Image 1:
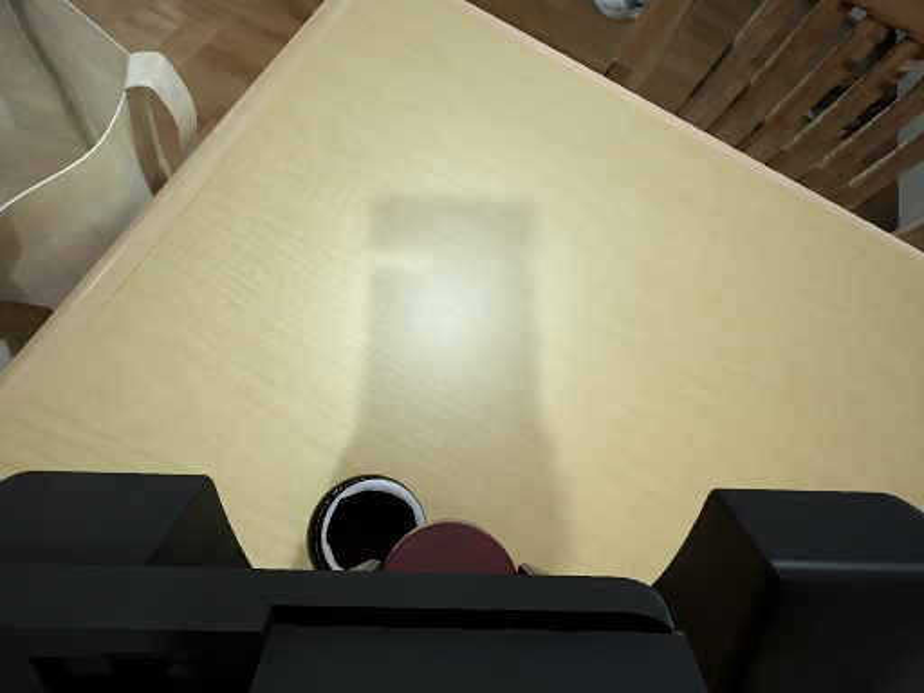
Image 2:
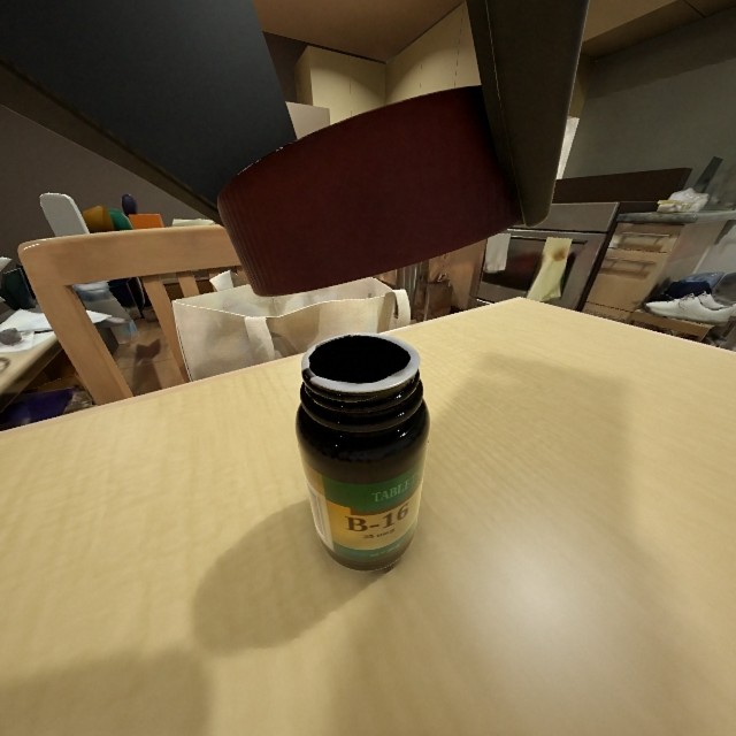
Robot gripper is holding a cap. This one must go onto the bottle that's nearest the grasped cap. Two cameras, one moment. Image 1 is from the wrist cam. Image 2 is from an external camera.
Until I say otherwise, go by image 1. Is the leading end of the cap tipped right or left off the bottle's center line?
right

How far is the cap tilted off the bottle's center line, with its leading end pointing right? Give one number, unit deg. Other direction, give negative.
13

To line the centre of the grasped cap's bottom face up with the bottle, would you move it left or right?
left

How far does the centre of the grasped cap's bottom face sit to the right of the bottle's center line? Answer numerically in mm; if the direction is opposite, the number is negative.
18.9

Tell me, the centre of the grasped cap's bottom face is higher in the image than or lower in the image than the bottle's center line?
lower

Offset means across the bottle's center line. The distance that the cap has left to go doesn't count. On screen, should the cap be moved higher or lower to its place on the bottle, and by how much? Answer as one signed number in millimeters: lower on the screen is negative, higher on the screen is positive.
+17.5 mm

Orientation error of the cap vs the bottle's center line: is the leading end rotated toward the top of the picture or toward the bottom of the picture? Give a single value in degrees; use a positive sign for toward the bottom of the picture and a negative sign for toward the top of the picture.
-7

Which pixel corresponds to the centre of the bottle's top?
[375, 532]

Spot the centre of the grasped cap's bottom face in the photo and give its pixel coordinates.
[448, 591]

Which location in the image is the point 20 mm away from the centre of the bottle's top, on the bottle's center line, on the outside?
[381, 529]

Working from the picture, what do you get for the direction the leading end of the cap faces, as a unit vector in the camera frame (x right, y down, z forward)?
[-0.03, 0.25, 0.97]

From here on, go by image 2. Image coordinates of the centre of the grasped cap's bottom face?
[379, 251]

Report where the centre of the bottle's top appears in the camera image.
[360, 355]

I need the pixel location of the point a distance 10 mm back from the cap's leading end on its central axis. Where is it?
[362, 178]

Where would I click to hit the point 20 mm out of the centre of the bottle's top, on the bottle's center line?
[358, 290]

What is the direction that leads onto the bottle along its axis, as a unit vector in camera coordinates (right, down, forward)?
[0.02, 0.86, 0.52]

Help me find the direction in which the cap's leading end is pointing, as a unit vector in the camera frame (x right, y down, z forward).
[0.26, 0.84, 0.47]

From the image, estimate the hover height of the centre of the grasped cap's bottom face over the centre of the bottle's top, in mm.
32.7

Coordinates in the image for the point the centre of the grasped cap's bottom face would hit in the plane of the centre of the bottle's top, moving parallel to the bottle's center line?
[378, 409]

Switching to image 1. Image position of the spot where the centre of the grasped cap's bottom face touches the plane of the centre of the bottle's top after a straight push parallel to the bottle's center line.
[427, 586]

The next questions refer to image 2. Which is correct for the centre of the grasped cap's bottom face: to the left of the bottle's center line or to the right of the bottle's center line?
right

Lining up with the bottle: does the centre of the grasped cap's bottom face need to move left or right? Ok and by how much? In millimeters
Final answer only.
4.3 mm left
